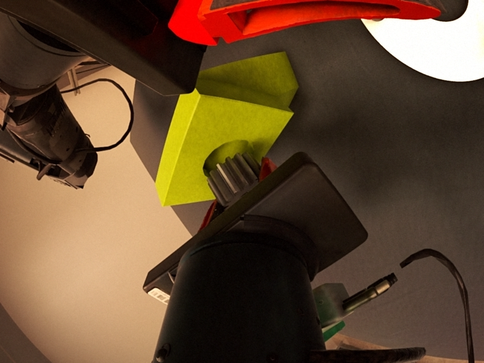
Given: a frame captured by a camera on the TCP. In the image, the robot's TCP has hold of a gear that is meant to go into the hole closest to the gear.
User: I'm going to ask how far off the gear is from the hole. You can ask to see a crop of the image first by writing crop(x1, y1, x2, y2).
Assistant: crop(170, 100, 290, 220)
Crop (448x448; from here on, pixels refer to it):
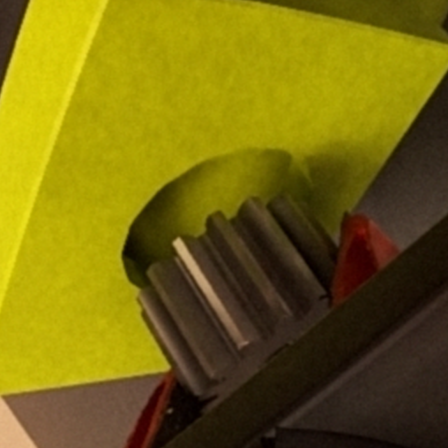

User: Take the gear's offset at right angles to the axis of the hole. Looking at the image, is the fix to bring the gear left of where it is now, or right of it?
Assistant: The fix is to bring it right.

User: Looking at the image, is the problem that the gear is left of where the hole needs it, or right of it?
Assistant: It's left of it.

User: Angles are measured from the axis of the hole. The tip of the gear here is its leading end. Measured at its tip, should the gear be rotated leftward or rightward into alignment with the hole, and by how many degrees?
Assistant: Rightward, 2.6°

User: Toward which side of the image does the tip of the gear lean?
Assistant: Left

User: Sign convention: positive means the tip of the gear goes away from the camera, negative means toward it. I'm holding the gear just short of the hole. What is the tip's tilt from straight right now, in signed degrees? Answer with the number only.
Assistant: -6.7
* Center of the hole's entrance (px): (220, 228)
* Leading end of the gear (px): (224, 261)
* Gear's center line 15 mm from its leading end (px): (260, 316)
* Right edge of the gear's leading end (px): (307, 207)
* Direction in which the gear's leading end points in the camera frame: [-0.52, -0.77, 0.37]
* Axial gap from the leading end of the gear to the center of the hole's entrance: 8.4 mm
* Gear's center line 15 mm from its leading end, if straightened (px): (255, 315)
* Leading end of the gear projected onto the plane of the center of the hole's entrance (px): (208, 233)
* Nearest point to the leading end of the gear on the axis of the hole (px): (237, 255)
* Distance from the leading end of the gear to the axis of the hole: 3.0 mm
